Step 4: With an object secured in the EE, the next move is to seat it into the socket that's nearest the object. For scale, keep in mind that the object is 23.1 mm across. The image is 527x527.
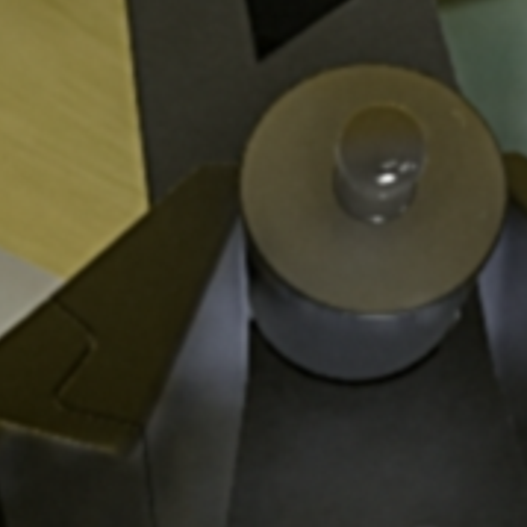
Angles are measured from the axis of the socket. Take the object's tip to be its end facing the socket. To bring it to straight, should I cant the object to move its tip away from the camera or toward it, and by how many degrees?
Tip toward the camera, 6°
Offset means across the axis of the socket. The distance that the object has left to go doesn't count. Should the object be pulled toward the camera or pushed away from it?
pushed
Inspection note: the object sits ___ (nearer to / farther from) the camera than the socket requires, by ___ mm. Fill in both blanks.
Nearer to, 2.2 mm
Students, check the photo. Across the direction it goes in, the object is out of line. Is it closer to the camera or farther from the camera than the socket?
Closer
